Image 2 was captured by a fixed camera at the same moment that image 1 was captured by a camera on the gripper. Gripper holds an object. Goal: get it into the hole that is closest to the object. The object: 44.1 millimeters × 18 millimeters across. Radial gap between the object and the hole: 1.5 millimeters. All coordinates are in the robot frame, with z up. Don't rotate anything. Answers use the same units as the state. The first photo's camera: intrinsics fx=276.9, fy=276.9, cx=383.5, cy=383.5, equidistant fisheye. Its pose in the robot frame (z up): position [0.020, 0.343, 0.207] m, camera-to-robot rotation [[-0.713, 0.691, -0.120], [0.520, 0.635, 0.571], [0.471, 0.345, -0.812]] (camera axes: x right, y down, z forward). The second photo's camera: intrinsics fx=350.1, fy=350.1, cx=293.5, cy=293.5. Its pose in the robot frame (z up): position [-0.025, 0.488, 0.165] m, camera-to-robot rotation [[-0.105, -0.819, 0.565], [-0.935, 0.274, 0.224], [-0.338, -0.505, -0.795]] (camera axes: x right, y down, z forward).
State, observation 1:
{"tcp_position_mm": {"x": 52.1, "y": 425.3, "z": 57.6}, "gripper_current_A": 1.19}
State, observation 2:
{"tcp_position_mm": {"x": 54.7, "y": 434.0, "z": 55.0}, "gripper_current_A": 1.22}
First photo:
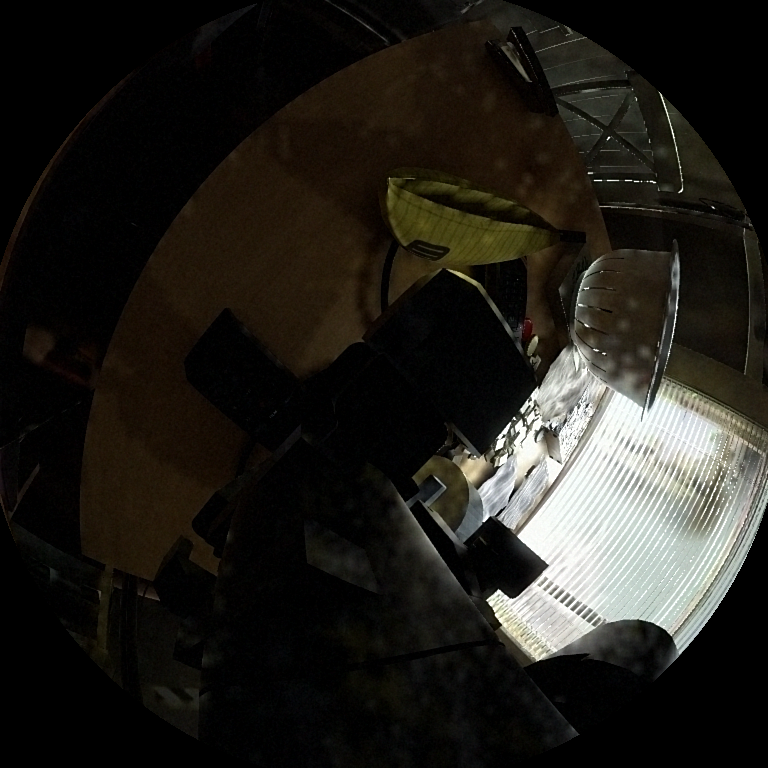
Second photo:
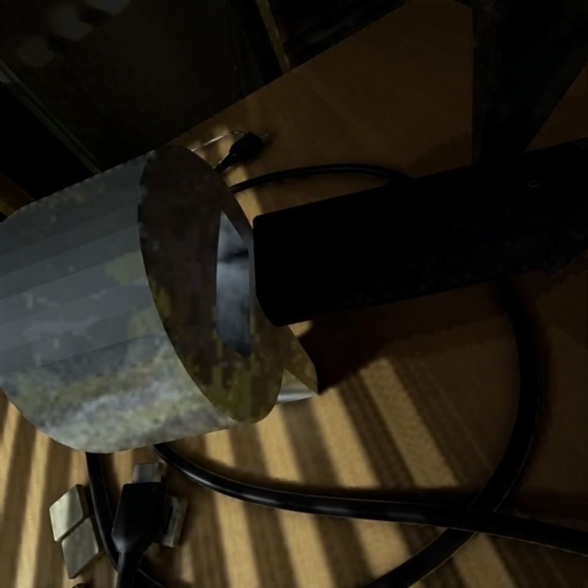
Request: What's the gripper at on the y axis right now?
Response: 434.0
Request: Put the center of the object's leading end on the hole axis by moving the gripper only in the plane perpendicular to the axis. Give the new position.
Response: {"x": 42.6, "y": 434.0, "z": 66.9}
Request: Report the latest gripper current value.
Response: 1.22 A
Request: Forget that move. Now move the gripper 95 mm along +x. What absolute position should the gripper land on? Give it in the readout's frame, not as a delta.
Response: {"x": 149.7, "y": 434.0, "z": 55.0}
